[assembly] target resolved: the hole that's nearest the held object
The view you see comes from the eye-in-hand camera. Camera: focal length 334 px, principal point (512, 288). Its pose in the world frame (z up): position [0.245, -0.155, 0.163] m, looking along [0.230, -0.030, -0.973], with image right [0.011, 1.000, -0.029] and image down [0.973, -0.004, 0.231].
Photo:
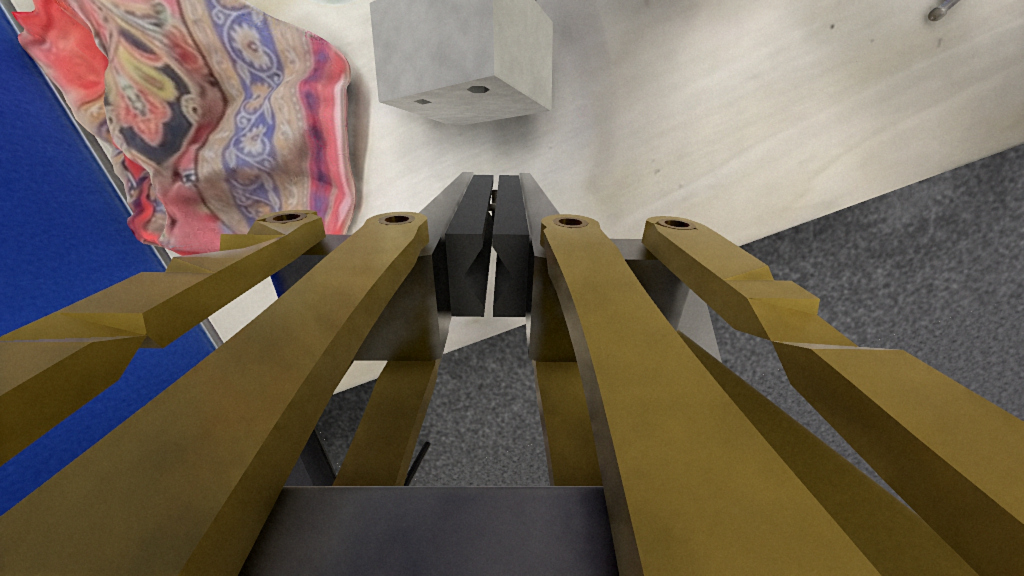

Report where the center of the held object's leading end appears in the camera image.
(495, 189)
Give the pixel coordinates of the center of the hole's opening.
(478, 89)
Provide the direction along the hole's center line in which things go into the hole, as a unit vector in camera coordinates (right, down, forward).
[-0.01, -0.97, -0.23]
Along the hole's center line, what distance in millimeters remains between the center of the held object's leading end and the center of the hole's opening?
34.7 mm
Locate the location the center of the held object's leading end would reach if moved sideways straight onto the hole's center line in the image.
(481, 189)
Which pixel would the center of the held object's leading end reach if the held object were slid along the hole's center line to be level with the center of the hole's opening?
(493, 91)
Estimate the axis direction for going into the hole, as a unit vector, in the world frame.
[-1.00, 0.00, 0.00]
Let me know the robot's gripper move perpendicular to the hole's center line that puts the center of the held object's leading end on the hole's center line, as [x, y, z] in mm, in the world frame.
[0.0, -5.3, 2.5]
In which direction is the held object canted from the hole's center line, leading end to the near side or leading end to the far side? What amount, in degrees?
Far side, 2°
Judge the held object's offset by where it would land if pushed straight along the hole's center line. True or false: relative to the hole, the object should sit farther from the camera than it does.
False
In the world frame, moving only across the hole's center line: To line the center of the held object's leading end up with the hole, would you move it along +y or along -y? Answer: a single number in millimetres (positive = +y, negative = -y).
-5.3
